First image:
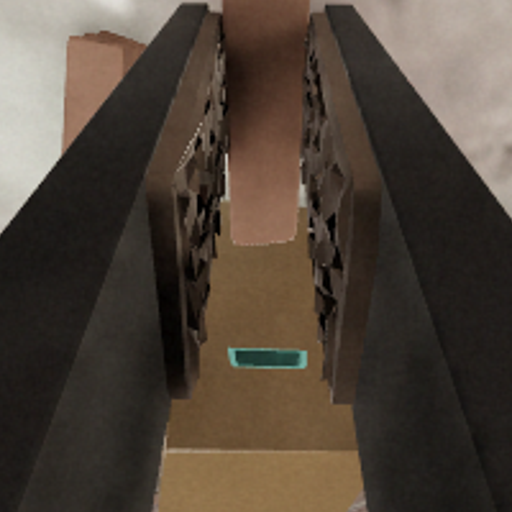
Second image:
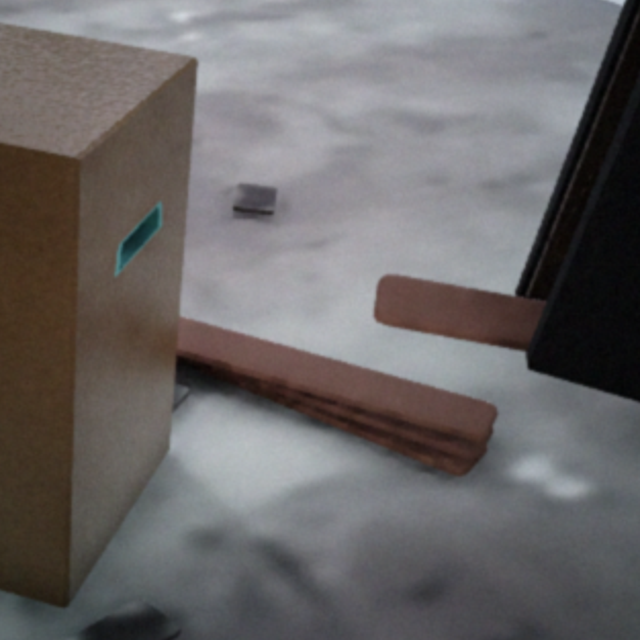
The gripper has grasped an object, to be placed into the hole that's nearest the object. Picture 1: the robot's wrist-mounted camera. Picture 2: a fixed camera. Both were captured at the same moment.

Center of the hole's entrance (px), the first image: (268, 358)
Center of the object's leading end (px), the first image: (264, 243)
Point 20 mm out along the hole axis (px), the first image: (285, 302)
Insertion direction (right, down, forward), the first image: [-0.15, 0.80, 0.58]
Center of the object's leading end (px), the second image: (376, 295)
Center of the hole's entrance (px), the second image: (140, 236)
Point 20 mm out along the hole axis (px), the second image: (283, 266)
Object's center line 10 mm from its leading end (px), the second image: (450, 308)
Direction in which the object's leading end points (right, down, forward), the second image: [-0.98, -0.19, 0.08]
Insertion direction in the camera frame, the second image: [-0.95, -0.22, 0.23]
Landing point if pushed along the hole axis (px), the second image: (153, 247)
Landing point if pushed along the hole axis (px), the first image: (241, 339)
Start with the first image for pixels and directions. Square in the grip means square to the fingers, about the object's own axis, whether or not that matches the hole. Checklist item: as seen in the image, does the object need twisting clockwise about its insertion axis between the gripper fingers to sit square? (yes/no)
Yes
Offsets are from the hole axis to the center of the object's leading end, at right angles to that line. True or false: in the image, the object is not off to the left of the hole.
False
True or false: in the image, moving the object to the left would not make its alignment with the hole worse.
False
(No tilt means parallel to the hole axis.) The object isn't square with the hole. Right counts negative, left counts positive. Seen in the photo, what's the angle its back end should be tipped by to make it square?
-9°
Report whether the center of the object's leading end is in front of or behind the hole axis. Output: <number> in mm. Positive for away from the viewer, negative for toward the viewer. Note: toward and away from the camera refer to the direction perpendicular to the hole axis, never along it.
2.3
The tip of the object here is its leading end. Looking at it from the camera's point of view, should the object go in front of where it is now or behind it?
front
